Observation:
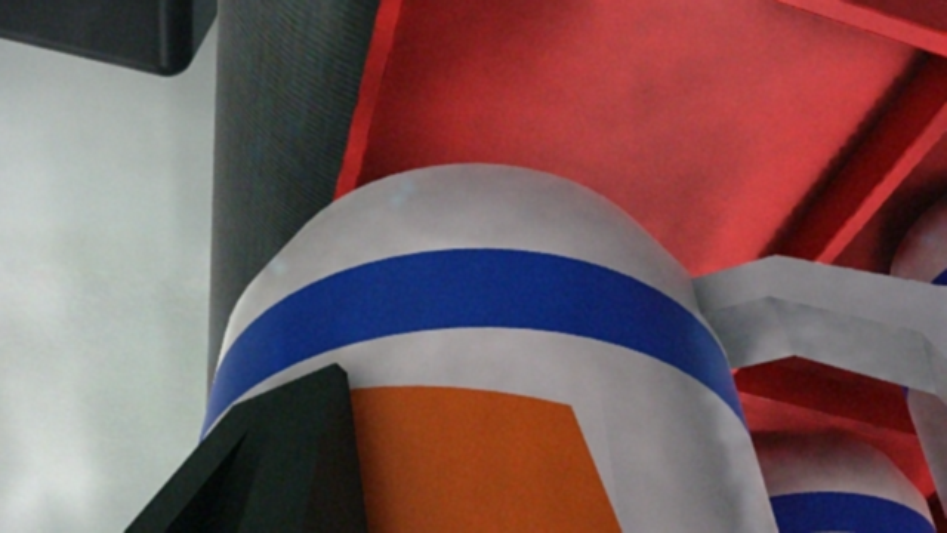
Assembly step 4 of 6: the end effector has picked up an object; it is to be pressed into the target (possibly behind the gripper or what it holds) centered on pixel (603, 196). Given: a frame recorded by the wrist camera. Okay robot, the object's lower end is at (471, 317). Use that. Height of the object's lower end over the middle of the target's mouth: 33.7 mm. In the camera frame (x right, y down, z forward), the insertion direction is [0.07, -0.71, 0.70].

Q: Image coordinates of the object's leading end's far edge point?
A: (479, 431)

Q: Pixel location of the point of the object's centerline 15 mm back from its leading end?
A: (473, 418)

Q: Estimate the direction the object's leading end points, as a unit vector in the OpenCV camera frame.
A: [-0.02, -0.71, 0.71]

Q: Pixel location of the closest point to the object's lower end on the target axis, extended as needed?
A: (613, 367)

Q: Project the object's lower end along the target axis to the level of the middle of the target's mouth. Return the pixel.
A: (487, 148)

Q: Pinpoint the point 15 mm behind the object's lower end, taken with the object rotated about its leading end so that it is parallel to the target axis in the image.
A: (461, 418)

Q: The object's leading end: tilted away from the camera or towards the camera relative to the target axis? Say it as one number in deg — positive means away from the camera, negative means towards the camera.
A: 0

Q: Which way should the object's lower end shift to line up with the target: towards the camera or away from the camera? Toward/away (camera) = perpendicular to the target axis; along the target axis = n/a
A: Away

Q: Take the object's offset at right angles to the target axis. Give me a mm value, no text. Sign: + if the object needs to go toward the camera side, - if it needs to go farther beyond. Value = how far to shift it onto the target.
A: -9
